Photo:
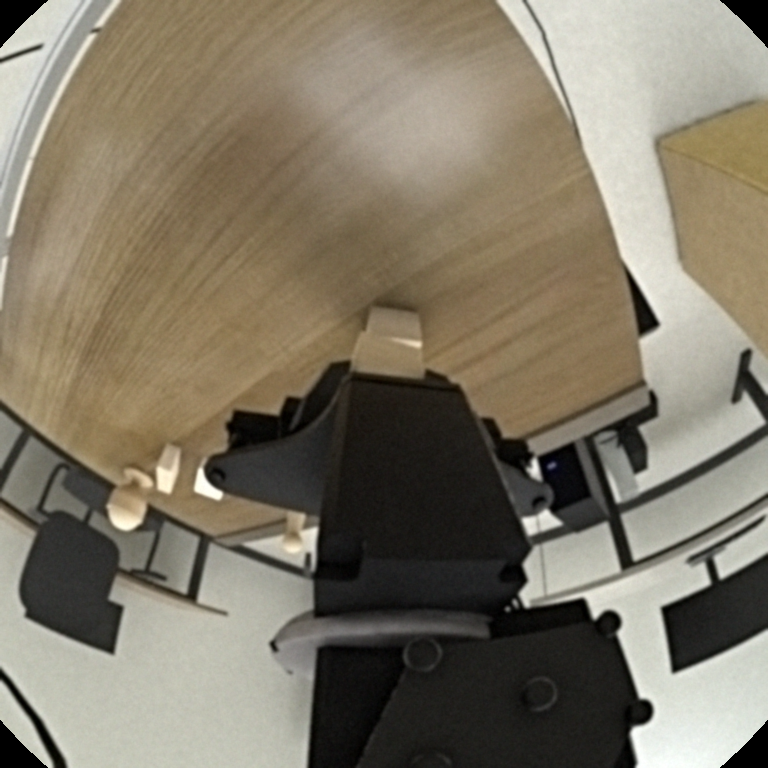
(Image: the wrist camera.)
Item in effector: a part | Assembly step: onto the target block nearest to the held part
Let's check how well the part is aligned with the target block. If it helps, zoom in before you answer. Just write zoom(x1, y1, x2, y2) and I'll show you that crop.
zoom(290, 220, 470, 400)
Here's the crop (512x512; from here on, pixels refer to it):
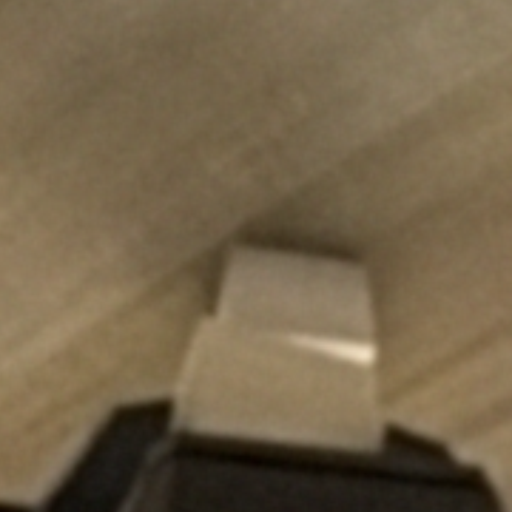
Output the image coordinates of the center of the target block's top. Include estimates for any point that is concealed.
(286, 394)
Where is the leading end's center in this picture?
(261, 403)
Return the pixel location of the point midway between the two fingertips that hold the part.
(258, 488)
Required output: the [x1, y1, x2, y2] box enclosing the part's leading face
[156, 313, 374, 482]
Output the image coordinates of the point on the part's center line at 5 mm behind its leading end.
(260, 424)
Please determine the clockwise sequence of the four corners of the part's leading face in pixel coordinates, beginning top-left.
(202, 313), (374, 363), (312, 482), (156, 442)
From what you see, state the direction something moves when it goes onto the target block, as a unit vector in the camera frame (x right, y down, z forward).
[0.01, -0.71, 0.71]
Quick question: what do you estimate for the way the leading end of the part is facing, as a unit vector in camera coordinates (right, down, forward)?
[0.02, -0.69, 0.72]
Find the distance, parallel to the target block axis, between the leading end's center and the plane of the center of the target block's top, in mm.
22 mm
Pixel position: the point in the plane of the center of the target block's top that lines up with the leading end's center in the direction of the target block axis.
(263, 323)
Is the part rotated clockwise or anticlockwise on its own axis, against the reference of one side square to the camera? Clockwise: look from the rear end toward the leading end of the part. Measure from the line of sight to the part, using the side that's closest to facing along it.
clockwise
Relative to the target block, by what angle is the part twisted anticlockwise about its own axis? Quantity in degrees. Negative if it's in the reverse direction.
-9
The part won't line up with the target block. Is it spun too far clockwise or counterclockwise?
It's spun 9° too far clockwise.
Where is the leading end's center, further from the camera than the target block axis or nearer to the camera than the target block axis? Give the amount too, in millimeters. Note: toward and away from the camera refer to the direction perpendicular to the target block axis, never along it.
17 mm nearer
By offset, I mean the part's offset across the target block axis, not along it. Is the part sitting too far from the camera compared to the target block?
No
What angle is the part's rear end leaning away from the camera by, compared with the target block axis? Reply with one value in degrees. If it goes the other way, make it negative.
-1
